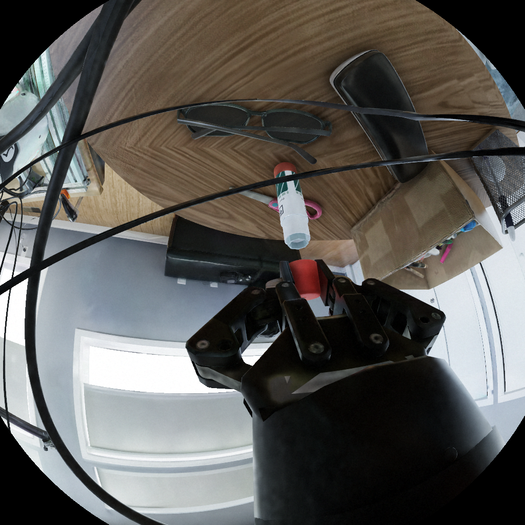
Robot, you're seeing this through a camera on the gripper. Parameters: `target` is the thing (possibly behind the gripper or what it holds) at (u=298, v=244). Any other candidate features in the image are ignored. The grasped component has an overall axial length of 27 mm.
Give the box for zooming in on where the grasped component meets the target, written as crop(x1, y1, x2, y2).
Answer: crop(270, 220, 370, 320)
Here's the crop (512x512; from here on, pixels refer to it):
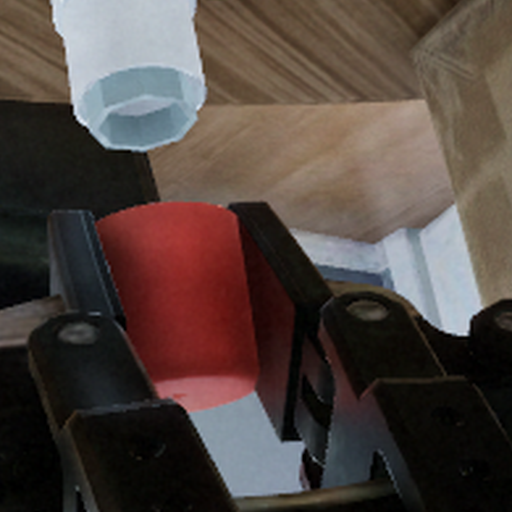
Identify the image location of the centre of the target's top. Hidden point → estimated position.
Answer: [143, 124]
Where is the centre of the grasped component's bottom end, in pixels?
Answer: [159, 235]
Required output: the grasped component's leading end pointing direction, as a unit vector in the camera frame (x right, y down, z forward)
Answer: [-0.05, -0.91, 0.41]
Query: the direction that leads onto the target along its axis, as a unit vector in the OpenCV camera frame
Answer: [-0.05, -0.90, 0.44]
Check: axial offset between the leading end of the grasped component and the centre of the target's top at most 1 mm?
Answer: no
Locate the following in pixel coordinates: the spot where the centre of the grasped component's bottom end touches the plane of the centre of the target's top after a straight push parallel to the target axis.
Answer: [140, 113]
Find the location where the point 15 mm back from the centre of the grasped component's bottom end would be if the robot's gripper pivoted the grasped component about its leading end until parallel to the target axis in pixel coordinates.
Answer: [171, 324]
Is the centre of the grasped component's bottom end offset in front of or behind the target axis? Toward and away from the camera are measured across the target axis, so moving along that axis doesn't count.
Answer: in front
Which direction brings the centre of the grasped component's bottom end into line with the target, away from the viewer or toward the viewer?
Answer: away
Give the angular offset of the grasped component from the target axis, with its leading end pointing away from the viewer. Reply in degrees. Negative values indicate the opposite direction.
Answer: -2
